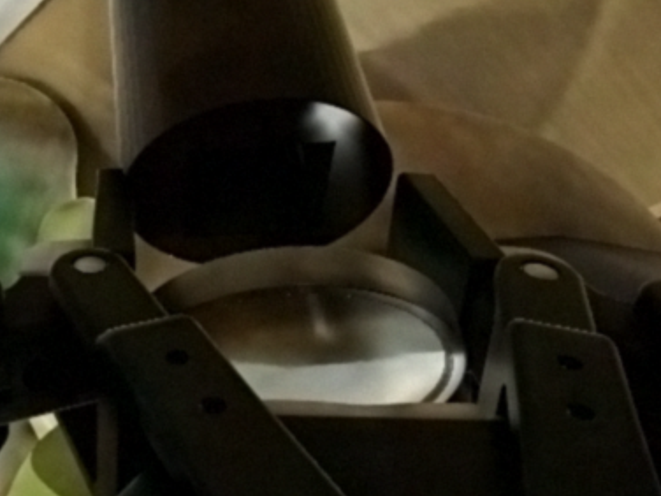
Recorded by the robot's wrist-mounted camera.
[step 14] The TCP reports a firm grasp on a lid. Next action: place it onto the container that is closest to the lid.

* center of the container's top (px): (255,192)
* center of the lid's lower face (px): (285,344)
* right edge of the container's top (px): (394,167)
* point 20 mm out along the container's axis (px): (273,278)
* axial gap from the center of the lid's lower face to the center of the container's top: 33.7 mm
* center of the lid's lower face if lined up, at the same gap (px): (286,346)
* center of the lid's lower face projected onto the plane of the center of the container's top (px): (254,190)
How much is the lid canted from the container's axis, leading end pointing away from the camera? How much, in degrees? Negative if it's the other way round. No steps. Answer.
4
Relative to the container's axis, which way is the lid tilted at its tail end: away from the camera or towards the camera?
towards
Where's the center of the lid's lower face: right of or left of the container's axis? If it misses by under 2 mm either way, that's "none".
none
